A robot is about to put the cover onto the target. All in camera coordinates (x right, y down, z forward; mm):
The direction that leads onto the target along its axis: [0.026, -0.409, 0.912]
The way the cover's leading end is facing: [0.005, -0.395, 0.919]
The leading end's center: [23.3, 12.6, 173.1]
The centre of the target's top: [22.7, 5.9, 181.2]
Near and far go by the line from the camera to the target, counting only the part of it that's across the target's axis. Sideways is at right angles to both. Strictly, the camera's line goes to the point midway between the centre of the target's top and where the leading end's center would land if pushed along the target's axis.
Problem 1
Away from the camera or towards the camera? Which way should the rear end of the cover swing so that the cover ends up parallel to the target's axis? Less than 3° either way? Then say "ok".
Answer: ok
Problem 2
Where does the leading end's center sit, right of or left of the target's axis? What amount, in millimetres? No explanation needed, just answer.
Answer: 0 mm
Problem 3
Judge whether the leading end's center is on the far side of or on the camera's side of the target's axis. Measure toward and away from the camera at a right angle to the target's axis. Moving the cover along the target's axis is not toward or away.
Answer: Far side
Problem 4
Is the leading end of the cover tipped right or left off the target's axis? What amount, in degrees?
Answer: 1° left
